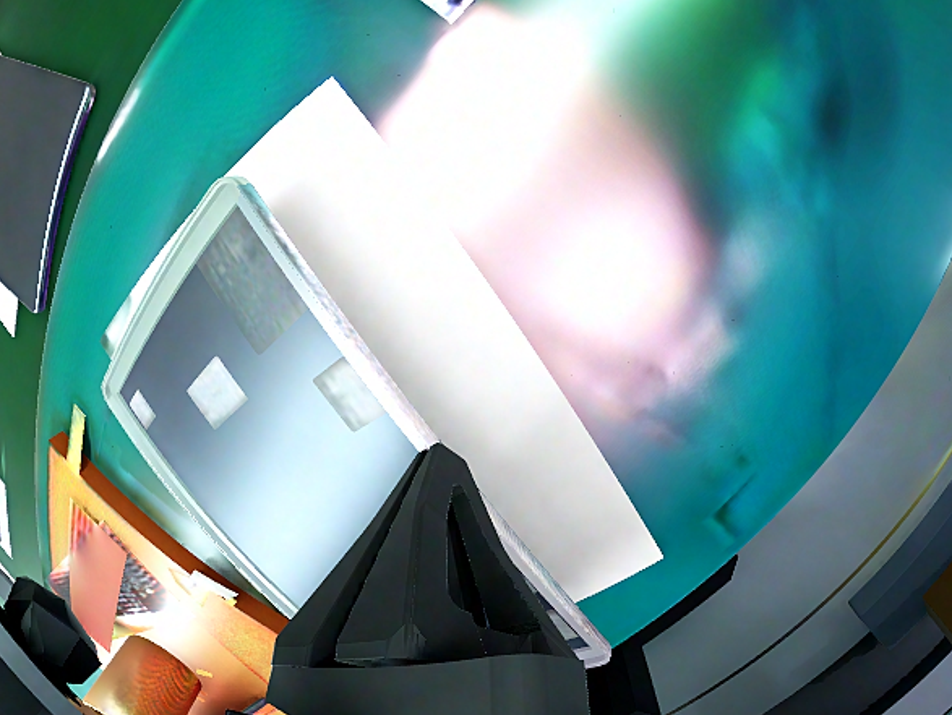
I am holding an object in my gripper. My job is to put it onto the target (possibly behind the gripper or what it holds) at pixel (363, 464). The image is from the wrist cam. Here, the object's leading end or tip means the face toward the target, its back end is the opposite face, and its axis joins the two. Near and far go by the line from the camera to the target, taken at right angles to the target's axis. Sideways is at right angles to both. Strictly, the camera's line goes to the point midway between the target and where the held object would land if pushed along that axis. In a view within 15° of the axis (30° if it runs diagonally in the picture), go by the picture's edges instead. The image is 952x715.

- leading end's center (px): (320, 526)
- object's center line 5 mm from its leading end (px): (314, 533)
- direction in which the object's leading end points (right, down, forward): [0.26, -0.38, 0.89]
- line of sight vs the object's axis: 56 degrees
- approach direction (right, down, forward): [0.06, -0.31, 0.95]
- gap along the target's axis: 32.4 mm
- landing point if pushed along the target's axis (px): (339, 487)
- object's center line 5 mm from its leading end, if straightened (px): (316, 533)
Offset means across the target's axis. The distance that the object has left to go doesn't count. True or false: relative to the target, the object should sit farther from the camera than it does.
False
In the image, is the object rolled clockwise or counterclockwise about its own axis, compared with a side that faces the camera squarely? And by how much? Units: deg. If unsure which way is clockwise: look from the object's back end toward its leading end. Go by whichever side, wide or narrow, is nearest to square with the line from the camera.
19 degrees clockwise
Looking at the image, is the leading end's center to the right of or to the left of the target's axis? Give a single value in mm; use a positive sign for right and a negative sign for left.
-5.6
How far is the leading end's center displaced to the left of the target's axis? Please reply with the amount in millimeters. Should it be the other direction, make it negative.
5.6
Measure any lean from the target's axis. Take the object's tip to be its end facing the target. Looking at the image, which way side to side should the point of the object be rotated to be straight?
Left
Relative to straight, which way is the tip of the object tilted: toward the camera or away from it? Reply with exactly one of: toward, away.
toward
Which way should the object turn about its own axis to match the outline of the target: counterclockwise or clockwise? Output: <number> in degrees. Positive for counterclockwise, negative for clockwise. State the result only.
-1
